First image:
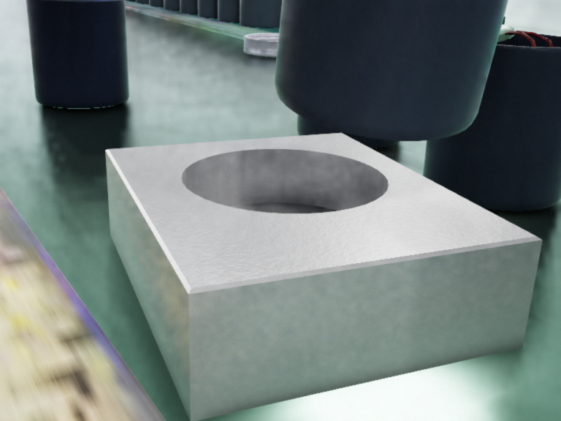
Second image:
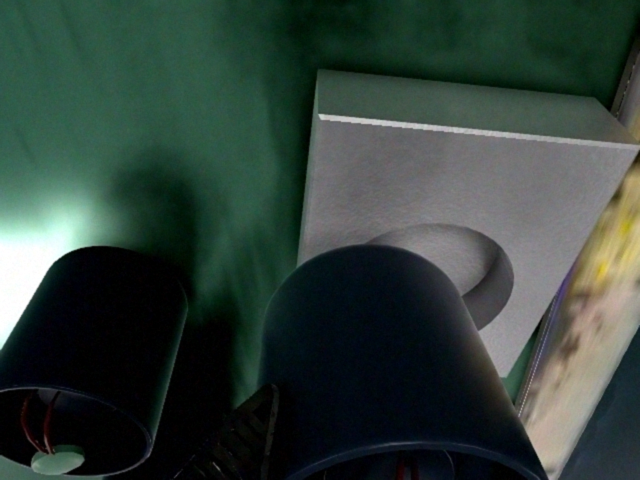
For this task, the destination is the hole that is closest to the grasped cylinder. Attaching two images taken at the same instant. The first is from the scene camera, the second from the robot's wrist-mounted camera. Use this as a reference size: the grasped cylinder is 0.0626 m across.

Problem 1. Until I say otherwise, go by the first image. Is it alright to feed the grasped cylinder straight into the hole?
Not yet. Tilt the grasped cylinder's back end 5° to the left and 10° away from the viewer, pivoting on its leading end. Shift the grasped cylinder 26 mm to the left and 3 mm toward the viewer. Then push it straight in.
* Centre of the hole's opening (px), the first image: [285, 176]
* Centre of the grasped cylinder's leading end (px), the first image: [373, 99]
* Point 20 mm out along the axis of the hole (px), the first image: [287, 115]
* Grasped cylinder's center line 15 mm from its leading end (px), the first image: [382, 53]
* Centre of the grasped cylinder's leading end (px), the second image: [363, 327]
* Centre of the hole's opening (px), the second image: [421, 293]
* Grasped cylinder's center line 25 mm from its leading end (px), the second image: [373, 386]
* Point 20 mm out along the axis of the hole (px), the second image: [430, 336]
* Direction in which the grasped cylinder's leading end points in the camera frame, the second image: [-0.03, -0.48, 0.87]
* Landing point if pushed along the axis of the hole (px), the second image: [357, 271]
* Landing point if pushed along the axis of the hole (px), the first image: [367, 178]

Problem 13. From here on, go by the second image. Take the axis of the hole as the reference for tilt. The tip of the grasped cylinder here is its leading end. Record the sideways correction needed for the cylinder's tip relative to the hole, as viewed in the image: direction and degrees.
Right, 4°
